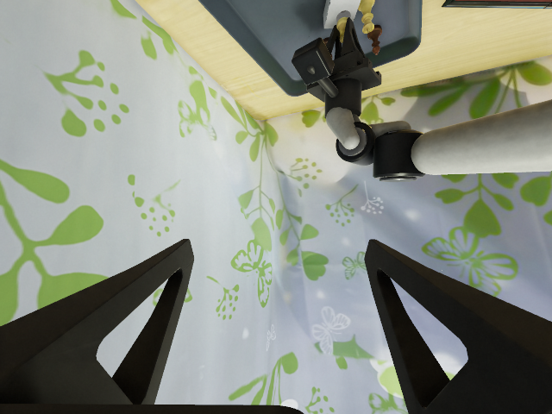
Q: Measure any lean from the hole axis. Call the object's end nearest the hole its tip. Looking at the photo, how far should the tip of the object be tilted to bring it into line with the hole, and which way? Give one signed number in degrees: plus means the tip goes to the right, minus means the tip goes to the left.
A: -5°
